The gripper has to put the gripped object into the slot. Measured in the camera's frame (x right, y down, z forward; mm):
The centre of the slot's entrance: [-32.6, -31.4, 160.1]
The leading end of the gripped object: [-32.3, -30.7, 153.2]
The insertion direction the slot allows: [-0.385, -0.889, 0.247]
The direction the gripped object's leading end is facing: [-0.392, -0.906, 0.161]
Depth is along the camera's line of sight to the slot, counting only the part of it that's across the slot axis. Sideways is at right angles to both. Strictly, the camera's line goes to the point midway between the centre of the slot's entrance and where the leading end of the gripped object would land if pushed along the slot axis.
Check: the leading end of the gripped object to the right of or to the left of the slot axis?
left

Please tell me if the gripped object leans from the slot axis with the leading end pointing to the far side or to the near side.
near side

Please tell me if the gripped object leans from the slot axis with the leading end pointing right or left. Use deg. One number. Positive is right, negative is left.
-1

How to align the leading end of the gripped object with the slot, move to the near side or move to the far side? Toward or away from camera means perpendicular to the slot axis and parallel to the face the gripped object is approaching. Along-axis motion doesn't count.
far side
